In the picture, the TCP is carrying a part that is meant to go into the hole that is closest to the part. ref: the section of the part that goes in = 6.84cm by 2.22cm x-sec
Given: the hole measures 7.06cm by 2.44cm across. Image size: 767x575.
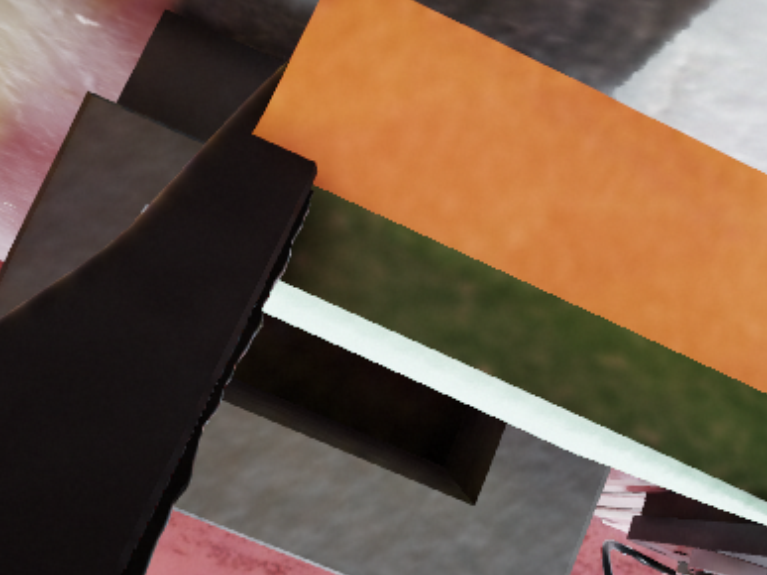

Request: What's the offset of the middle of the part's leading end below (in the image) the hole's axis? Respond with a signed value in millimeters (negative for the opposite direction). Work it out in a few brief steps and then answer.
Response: Leading end at (412, 304), hole at (311, 356)
Gap along the axis ≈ 7.9 mm
Pushed straight in, it lands at (405, 300)
Its miss has a component of 54.0 px up in the image
Scale that way ≈ 6.08 px/mm
Offset = 54.0 / 6.08 = 8.9 mm
Answer: -8.9
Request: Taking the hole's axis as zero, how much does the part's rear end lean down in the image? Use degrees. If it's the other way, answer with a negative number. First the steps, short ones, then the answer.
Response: Leading end at (412, 304)
50 mm back along its center line: (486, 304)
If it were straight, that would be at (468, 335)
The difference has a component of 29.7 px up in the image
At about 8.33 px/mm, that's 29.7 / 8.33 = 3.6 mm
Its rear end leans asin(3.6 / 50) = 4° that way, so its leading end points down in the image
Answer: -4
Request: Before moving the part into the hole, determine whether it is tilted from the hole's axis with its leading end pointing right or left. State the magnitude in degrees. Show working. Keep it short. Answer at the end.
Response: Leading end at (412, 304)
50 mm back along its center line: (486, 304)
If it were straight, that would be at (468, 335)
The difference has a component of 18.5 px right
At about 8.06 px/mm, that's 18.5 / 8.06 = 2.3 mm
Its rear end leans asin(2.3 / 50) = 3° that way, so its leading end points left
Answer: 3° left
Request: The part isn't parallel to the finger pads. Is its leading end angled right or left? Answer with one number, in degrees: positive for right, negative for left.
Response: 0
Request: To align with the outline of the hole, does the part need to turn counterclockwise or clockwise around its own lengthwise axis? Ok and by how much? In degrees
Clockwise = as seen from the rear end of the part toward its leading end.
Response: 1° counterclockwise
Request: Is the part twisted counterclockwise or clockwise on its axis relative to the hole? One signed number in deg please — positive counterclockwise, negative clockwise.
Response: -1
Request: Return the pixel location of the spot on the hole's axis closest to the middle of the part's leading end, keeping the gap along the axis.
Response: (313, 362)
